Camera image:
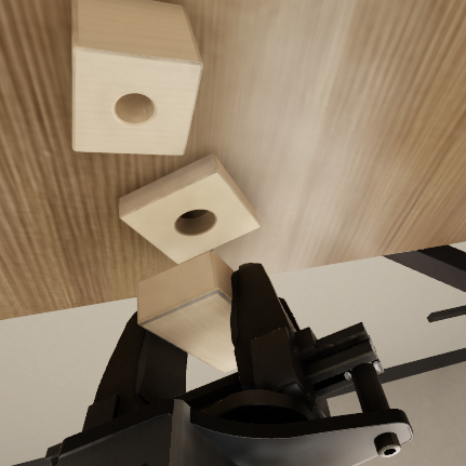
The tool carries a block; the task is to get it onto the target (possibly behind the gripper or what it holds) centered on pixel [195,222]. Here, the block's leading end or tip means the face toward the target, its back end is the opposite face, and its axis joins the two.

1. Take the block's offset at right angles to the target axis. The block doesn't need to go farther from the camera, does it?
No, it doesn't.
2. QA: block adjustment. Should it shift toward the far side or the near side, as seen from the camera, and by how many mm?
Near side, 5.1 mm
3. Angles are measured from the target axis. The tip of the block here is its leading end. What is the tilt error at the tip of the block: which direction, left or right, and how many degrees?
Right, 2°
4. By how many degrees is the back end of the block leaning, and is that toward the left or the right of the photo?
2°, toward the left.
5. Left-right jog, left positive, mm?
0.8 mm
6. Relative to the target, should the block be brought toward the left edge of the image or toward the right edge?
It should be brought toward the left edge.
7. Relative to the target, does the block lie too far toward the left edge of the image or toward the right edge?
It lies too far toward the right edge.
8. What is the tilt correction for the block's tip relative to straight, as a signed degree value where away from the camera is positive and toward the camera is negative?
-4°
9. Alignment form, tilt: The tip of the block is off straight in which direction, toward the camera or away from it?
The tip is off straight by 4° away from the camera.
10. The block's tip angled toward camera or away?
away
